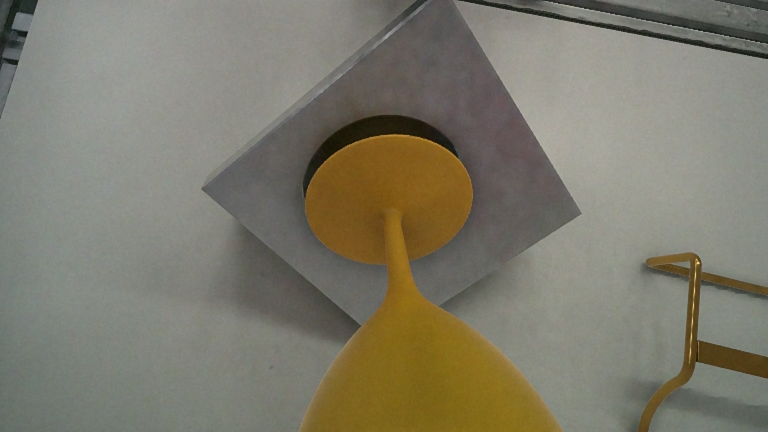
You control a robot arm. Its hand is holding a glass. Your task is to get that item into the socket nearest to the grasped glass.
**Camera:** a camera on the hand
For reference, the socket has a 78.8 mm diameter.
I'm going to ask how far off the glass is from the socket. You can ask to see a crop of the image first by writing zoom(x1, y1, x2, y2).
zoom(200, 2, 630, 432)
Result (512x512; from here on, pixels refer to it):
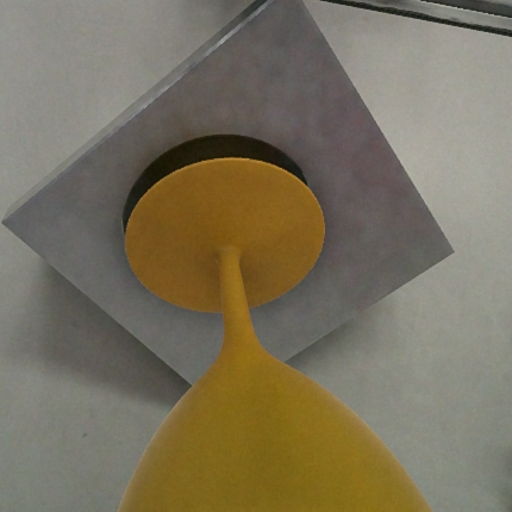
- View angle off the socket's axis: 29°
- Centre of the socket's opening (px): x=221, y=229
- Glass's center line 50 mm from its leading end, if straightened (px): x=247, y=322
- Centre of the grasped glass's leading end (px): x=225, y=242
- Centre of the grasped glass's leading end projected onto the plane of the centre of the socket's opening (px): x=221, y=229
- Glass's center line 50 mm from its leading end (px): x=241, y=345
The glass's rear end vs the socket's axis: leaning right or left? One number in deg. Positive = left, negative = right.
4
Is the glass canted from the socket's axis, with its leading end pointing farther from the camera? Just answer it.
No
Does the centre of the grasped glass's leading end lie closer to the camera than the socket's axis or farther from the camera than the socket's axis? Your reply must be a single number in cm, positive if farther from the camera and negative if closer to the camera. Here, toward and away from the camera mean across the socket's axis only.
0.0
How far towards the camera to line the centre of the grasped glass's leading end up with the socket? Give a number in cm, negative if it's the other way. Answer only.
0.0
